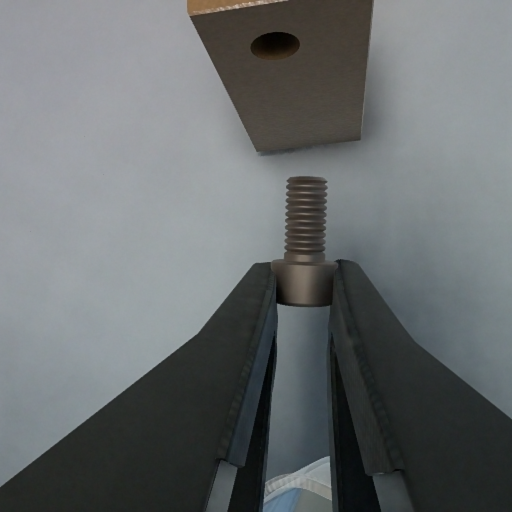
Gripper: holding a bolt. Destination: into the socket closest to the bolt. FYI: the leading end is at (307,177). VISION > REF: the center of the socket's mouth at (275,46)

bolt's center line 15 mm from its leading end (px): (304,256)
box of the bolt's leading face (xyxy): [286, 175, 328, 179]
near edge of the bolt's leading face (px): (307,175)
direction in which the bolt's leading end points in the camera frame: [0.02, -1.00, -0.07]
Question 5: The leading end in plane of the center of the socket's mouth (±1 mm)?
no
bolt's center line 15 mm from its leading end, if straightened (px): (312,255)
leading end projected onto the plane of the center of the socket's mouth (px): (297,33)
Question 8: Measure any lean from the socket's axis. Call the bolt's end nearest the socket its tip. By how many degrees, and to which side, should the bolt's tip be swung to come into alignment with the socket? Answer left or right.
5 degrees, left
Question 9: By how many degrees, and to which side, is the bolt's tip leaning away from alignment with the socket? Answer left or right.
5 degrees, right
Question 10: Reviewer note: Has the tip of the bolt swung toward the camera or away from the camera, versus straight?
The tip has swung 12° toward the camera.
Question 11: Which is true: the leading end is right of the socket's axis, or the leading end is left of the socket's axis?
right
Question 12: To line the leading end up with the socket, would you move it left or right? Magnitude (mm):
4.6 mm left
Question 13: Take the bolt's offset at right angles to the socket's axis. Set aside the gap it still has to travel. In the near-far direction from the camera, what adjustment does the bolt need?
Move it farther from the camera.
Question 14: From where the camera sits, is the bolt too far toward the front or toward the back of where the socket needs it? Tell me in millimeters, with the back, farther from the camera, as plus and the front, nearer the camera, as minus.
-3.9 mm
